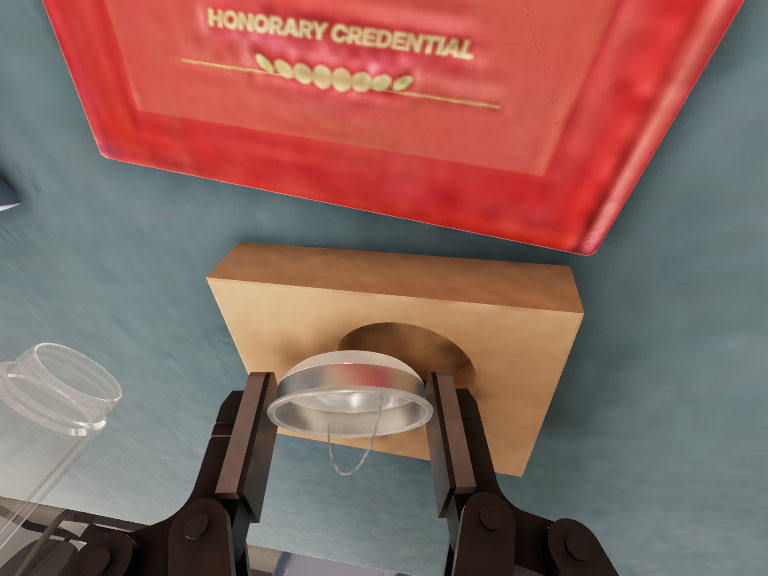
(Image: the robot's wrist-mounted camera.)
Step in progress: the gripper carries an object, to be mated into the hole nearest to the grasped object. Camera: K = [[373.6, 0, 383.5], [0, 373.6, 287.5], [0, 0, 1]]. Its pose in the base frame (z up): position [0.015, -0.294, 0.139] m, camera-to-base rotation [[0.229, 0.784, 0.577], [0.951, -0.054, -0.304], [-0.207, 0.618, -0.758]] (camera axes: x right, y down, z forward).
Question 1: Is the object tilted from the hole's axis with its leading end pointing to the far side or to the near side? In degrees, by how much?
Near side, 15 degrees

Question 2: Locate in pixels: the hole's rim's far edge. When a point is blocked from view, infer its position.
(389, 412)

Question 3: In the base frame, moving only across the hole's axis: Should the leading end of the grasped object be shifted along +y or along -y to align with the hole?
+y

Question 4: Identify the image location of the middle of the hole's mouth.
(402, 374)

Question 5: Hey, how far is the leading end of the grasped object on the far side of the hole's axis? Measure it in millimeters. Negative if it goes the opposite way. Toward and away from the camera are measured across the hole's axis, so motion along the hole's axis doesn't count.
-5.8

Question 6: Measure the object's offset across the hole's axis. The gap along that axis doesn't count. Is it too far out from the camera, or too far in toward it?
Too far in toward the camera, 5.8 mm.

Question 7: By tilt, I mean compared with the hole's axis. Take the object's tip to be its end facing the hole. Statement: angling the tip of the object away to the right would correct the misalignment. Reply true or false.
true

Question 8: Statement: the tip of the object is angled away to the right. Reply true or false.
false

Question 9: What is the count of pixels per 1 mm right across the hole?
2.8

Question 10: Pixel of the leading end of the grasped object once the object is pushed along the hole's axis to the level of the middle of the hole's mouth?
(359, 351)

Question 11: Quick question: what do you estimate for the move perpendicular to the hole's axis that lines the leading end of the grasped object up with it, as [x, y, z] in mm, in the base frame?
[12.2, 13.4, 0.0]

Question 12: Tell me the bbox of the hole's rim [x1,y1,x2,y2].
[333, 322, 476, 416]

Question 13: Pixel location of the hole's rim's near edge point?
(419, 326)

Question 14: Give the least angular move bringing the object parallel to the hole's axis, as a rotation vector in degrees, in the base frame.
[9, -19, 0]

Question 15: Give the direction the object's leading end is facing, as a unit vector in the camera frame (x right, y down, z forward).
[-0.03, -0.83, 0.56]

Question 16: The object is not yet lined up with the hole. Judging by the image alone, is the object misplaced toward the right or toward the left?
Toward the left

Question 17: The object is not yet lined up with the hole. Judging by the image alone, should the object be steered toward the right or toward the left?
Toward the right

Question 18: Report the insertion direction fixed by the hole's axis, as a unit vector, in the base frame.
[0.00, 0.00, -1.00]

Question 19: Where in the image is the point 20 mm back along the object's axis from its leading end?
(351, 434)

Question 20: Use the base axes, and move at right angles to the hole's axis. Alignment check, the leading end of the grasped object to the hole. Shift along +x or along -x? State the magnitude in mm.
+x, 12.2 mm

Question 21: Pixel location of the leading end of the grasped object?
(352, 372)
